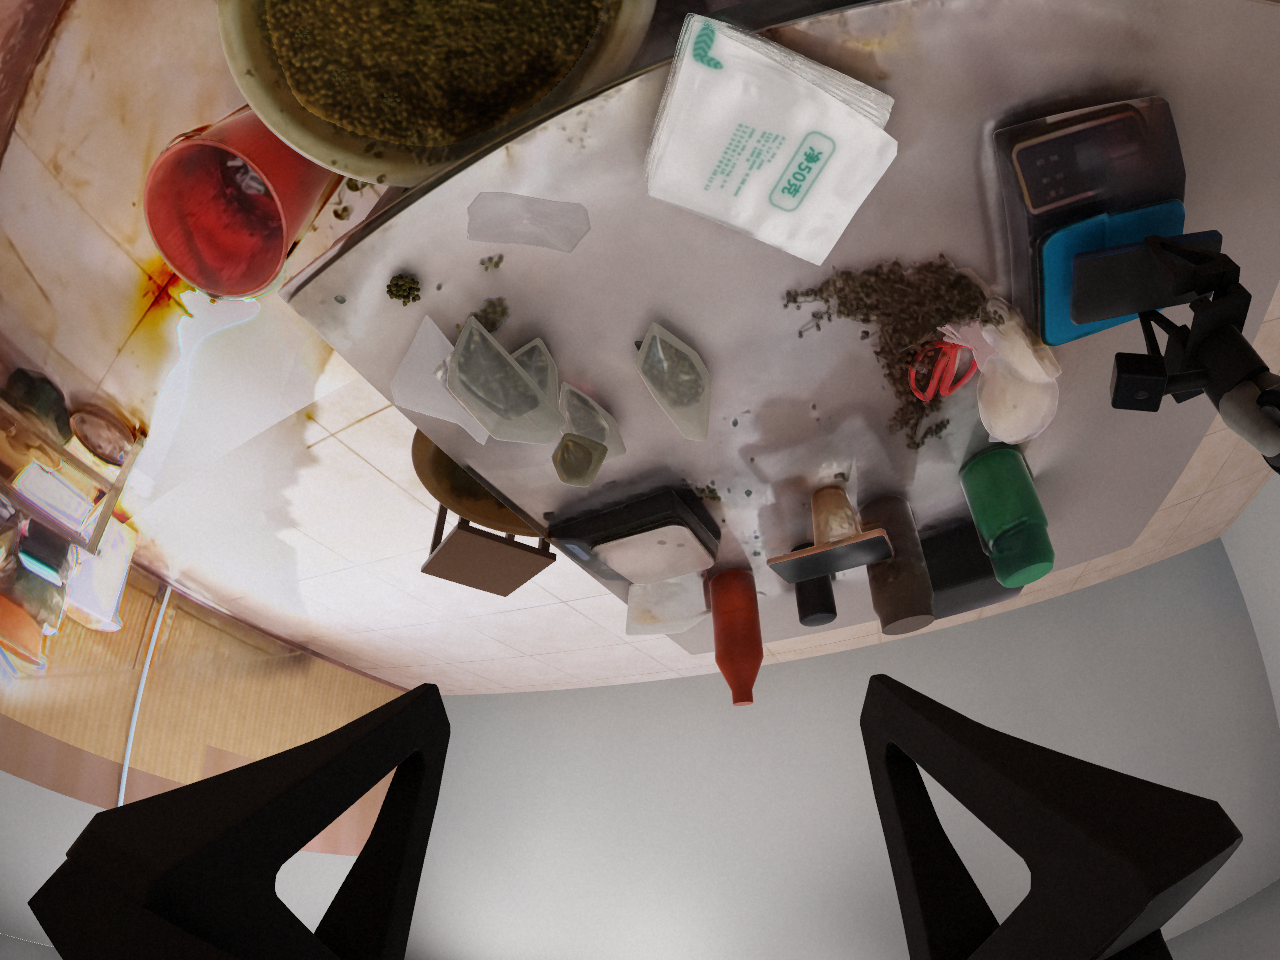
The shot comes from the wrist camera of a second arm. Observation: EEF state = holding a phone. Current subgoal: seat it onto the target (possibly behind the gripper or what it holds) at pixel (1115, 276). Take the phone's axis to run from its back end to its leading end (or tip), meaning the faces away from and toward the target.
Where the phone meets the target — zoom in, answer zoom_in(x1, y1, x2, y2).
zoom_in(910, 30, 1280, 400)
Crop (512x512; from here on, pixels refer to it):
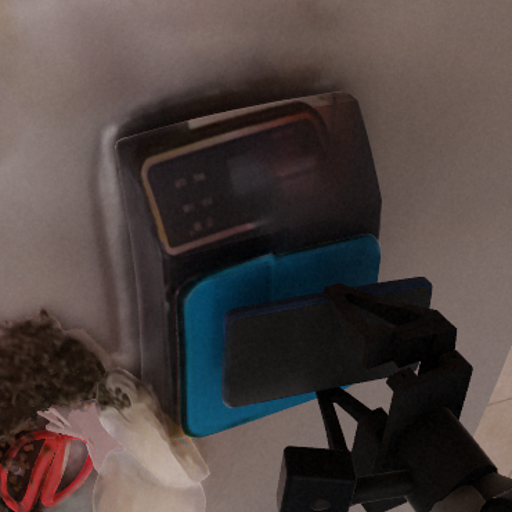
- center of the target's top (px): (284, 341)
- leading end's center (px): (327, 337)
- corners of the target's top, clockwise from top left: (180, 289), (385, 230), (360, 384), (180, 447)
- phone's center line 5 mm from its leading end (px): (330, 342)
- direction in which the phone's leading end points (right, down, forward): [0.13, -0.83, 0.55]
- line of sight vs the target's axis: 54°
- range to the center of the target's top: 58.9 cm
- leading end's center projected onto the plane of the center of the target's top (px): (302, 310)

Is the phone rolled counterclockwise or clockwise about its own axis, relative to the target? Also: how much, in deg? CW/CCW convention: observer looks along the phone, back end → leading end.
0°

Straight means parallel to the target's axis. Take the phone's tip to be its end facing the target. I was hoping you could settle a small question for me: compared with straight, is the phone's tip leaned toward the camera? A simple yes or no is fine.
No

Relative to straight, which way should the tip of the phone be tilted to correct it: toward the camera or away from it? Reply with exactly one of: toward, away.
toward

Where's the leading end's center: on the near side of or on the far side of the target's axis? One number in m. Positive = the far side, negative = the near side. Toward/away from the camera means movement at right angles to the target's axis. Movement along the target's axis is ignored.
-0.009

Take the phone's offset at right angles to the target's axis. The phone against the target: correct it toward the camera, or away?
away
